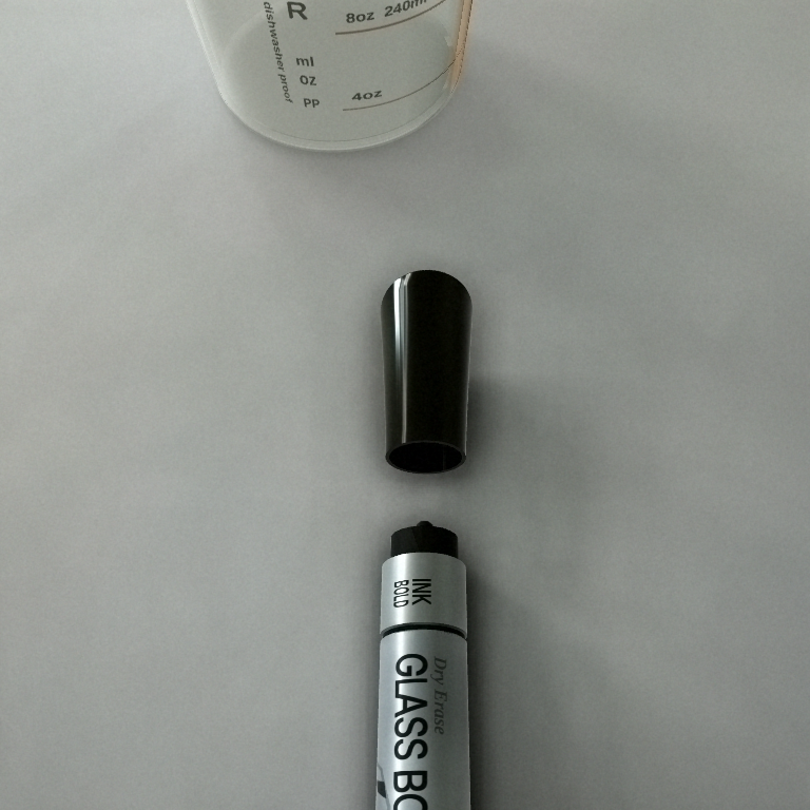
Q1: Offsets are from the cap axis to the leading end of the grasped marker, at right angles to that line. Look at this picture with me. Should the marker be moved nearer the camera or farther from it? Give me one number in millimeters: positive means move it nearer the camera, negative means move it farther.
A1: +4.8 mm
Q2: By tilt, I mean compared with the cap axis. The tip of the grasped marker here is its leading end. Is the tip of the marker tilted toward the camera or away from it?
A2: away
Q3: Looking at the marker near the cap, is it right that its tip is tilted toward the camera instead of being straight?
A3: No
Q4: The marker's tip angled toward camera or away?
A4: away
